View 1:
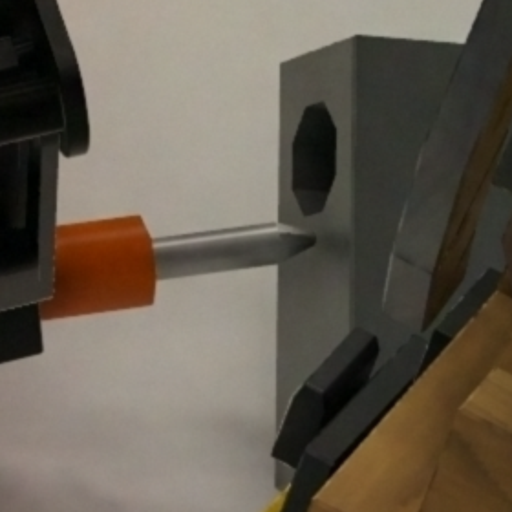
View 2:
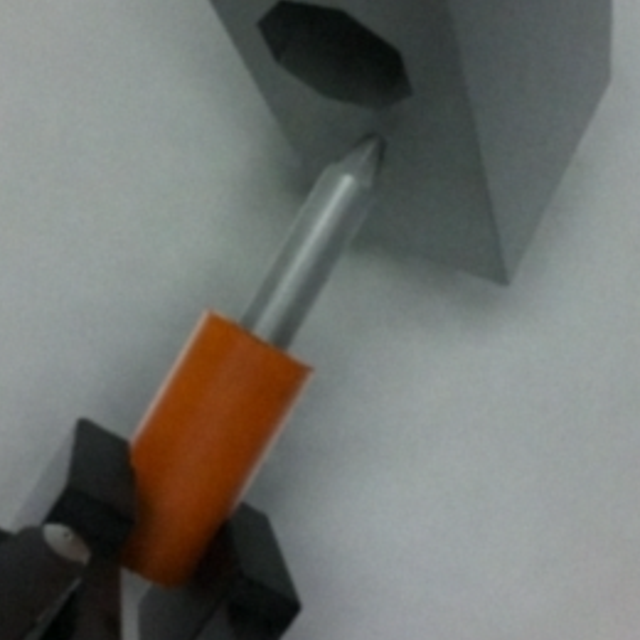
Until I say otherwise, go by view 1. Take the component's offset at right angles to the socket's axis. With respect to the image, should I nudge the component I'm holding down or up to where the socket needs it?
up

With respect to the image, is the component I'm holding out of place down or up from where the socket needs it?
down

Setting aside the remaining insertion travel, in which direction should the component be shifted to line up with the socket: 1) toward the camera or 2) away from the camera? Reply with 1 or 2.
2

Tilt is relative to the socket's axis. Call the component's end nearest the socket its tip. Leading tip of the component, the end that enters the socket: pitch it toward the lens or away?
Away

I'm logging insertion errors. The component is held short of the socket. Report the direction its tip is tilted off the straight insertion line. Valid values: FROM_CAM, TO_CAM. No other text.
TO_CAM

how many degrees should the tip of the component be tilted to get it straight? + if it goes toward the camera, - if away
-5°

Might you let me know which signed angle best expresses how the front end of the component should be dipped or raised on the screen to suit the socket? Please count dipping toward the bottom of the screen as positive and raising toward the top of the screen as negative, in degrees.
+11°

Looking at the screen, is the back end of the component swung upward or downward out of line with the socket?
downward
